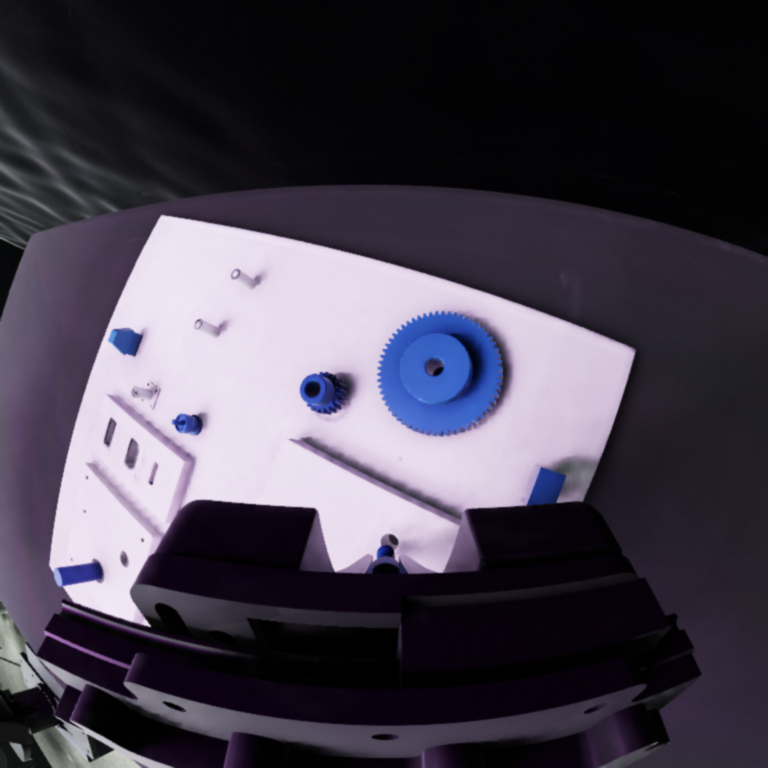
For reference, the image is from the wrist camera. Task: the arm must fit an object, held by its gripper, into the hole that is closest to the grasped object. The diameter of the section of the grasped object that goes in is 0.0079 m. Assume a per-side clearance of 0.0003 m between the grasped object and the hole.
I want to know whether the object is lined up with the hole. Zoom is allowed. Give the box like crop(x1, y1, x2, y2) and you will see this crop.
crop(320, 490, 420, 590)
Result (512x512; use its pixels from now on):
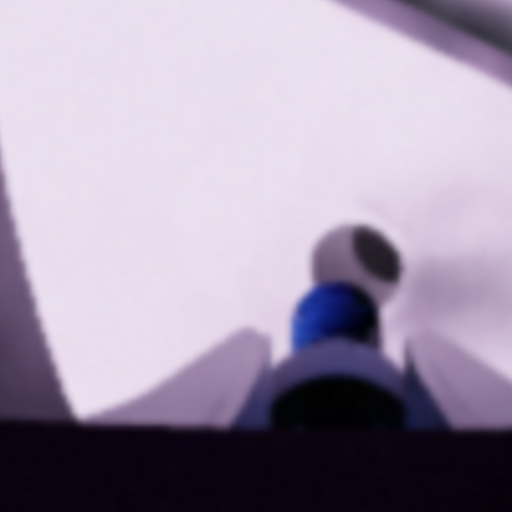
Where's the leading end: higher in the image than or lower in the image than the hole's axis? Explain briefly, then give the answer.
Leading end at (336, 320), hole at (356, 268)
Gap along the axis ≈ 8.8 mm
Pushed straight in, it lands at (363, 299)
Its miss has a component of 30.1 px down in the image
Scale that way ≈ 10.18 px/mm
Offset = 30.1 / 10.18 = 3.0 mm
Answer: Lower
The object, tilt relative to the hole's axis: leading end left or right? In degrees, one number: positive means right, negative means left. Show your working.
Leading end at (336, 320)
20 mm back along its center line: (337, 407)
If it were straight, that would be at (264, 375)
The difference has a component of 68.9 px right
At about 12.0 px/mm, that's 68.9 / 12.0 = 5.7 mm
Its back end leans asin(5.7 / 20) = 17° that way, so its leading end points left
Answer: -17
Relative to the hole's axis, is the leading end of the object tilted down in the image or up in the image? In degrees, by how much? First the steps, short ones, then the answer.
Leading end at (336, 320)
20 mm back along its center line: (337, 407)
If it were straight, that would be at (264, 375)
The difference has a component of 29.1 px down in the image
At about 11.64 px/mm, that's 29.1 / 11.64 = 2.5 mm
Its back end leans asin(2.5 / 20) = 7° that way, so its leading end points up in the image
Answer: 7° up
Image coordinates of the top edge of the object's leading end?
(336, 279)
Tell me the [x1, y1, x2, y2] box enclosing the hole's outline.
[311, 224, 401, 312]
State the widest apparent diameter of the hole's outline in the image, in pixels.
92
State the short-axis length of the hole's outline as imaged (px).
86
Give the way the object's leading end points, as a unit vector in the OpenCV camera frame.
[0.00, 0.06, 1.00]
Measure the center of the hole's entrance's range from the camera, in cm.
19.2 cm
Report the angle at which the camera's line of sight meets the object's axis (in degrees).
21
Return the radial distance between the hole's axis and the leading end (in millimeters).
3.0
